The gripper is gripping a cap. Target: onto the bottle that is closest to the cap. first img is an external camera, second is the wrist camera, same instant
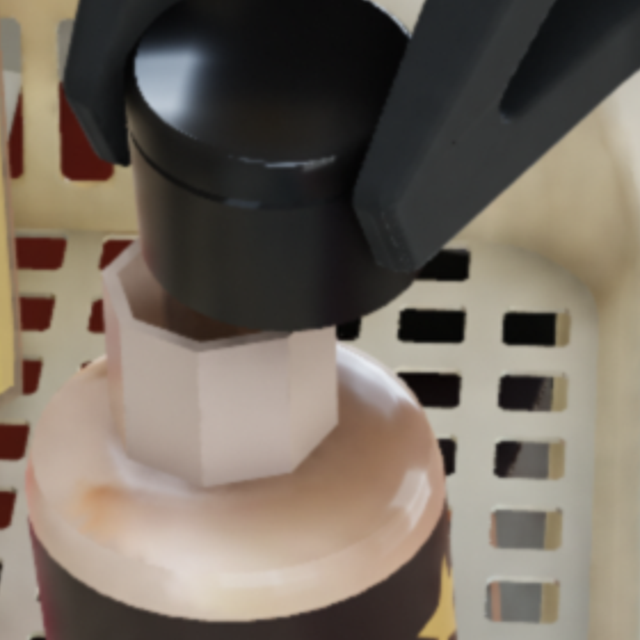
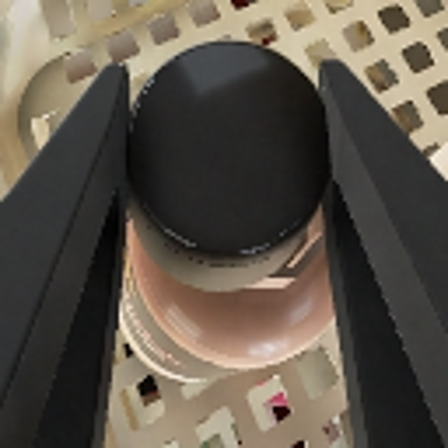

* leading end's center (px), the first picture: (284, 232)
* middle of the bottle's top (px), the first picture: (217, 280)
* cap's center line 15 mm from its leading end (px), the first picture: (285, 103)
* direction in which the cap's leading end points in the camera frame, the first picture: [0.05, 0.72, 0.70]
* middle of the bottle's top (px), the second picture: (267, 199)
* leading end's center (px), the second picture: (220, 183)
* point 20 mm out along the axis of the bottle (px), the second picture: (286, 171)
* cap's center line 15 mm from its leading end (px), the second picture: (221, 150)
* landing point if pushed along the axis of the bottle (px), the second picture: (215, 194)
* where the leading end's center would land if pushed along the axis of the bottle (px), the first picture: (286, 308)

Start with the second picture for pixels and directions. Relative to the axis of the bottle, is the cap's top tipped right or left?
left

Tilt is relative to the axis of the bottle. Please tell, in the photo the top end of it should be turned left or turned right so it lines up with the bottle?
right

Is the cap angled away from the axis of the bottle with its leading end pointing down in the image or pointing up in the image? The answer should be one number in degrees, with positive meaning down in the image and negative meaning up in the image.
4

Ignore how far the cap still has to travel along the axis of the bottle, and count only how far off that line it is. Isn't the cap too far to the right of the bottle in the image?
No

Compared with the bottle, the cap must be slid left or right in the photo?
Right

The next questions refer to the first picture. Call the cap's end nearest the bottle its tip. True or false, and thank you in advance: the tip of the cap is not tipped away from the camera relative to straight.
False

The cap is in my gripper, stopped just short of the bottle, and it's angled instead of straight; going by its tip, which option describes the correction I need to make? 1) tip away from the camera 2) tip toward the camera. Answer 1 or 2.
2

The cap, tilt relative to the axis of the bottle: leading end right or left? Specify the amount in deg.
left, 1 degree

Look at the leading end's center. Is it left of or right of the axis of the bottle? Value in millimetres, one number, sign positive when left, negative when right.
-6.3

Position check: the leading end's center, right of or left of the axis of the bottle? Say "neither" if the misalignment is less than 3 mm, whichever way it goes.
right
